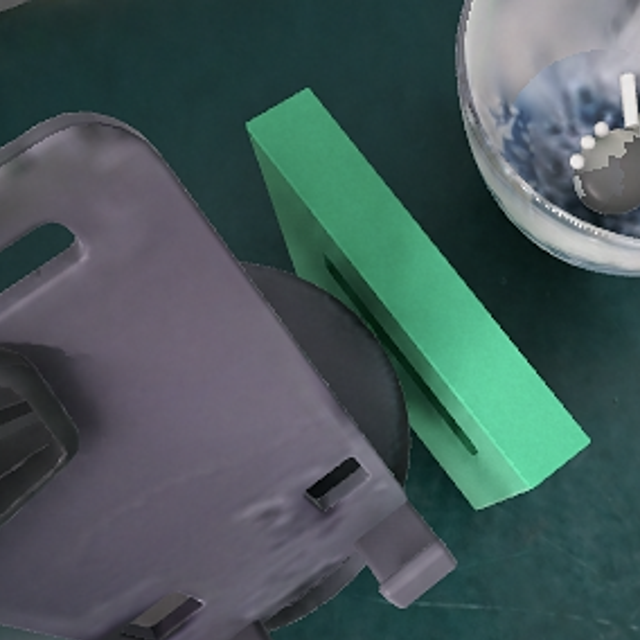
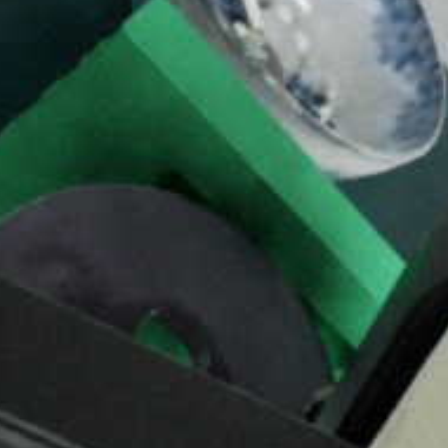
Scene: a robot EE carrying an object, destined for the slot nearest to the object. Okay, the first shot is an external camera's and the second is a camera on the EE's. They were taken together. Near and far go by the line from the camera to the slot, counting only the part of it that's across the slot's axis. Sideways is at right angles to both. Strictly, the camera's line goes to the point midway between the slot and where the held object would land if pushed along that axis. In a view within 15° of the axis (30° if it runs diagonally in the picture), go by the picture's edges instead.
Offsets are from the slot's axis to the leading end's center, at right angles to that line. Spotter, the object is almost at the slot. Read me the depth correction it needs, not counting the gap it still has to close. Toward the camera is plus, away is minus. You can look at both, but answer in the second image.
-8.3 mm
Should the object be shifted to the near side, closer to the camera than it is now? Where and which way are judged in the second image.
No
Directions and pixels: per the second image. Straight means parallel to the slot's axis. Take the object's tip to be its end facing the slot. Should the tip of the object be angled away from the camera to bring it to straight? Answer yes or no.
yes
